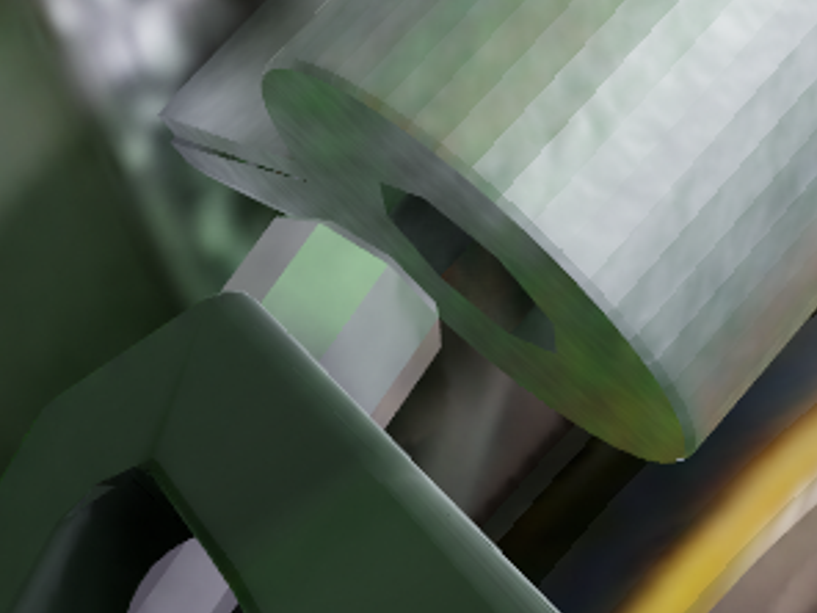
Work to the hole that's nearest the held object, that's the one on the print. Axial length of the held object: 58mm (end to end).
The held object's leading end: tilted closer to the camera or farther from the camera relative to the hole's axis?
farther
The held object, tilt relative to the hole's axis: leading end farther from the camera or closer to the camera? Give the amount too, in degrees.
farther, 6 degrees
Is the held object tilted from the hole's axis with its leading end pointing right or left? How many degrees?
left, 7 degrees
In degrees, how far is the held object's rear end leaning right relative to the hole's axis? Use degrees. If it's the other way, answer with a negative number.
7
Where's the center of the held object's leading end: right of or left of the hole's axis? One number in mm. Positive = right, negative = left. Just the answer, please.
-4.3
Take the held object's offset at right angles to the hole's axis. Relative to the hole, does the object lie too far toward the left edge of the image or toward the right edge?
It lies too far toward the left edge.
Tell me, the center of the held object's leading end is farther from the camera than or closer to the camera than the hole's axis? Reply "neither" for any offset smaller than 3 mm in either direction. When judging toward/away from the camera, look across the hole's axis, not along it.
closer
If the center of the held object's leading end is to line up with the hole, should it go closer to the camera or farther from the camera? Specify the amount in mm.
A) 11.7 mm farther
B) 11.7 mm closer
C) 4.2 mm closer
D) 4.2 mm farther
D
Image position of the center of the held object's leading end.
[365, 273]
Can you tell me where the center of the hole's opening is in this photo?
[468, 268]
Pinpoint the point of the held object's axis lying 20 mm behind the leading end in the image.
[164, 554]
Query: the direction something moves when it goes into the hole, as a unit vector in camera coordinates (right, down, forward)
[0.66, -0.68, 0.32]
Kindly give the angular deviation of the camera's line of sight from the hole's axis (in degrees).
78 degrees
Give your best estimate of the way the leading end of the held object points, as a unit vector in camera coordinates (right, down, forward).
[0.54, -0.72, 0.43]
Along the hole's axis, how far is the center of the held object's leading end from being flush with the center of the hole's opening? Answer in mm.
5.3 mm
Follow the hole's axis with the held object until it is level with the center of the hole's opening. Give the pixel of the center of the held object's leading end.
[425, 207]
